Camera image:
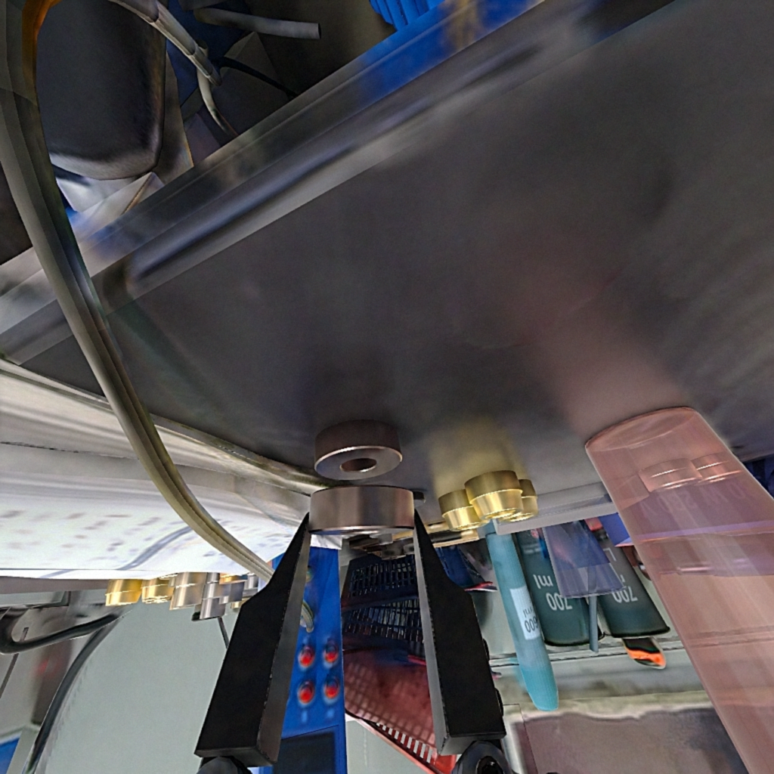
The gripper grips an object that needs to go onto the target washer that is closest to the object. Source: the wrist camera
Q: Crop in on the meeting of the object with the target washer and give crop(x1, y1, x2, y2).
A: crop(250, 370, 430, 550)
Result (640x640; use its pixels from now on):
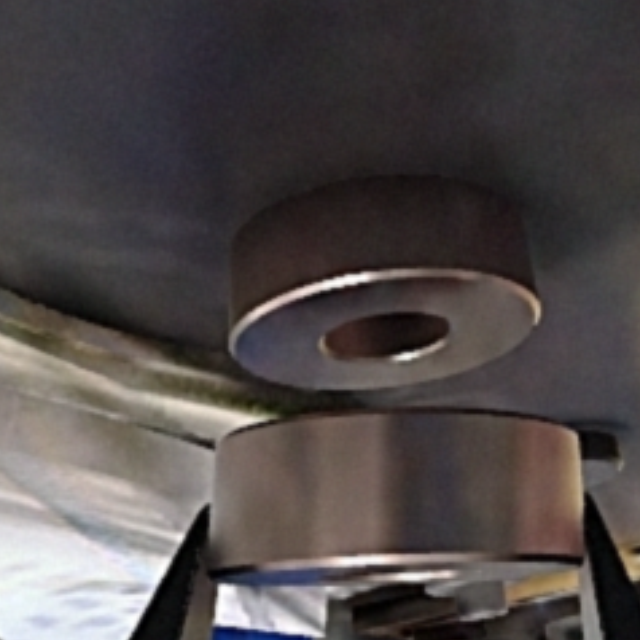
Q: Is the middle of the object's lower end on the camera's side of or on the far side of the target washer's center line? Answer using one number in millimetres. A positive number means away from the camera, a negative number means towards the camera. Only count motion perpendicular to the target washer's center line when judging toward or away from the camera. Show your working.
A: Leading end at [399, 440], target washer at [387, 339]
Gap along the axis ≈ 15.8 mm
Pushed straight on, it lands at [387, 306]
Its miss has a component of 32.6 px towards the camera
Scale that way ≈ 2.97 px/mm
Offset = 32.6 / 2.97 = 11.0 mm
=> -11.0
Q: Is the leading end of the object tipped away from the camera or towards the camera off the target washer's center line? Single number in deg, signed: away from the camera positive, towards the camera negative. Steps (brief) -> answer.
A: If it were straight, the object would be seen about 75° from end-on
It's seen about 81° from end-on
Its back end leans 81 - 75 = 6° away from the camera, so its leading end points towards the camera
=> -6
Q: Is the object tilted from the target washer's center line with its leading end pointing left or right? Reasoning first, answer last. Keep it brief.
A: Leading end at [399, 440]
10 mm back along its center line: [399, 538]
If it were straight, that would be at [408, 536]
The difference has a component of 9.2 px left
At about 9.47 px/mm, that's 9.2 / 9.47 = 1.0 mm
Its back end leans asin(1.0 / 10) = 6° that way, so its leading end points right
=> right
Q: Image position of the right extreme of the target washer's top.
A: [541, 320]
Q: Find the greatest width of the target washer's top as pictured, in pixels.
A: 315 px
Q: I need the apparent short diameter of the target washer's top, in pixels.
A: 112 px
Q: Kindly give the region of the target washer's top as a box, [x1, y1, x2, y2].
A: [227, 274, 541, 391]
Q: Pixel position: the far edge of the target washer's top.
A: [392, 388]
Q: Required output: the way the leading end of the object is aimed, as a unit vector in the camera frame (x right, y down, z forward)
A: [-0.04, -0.88, 0.48]
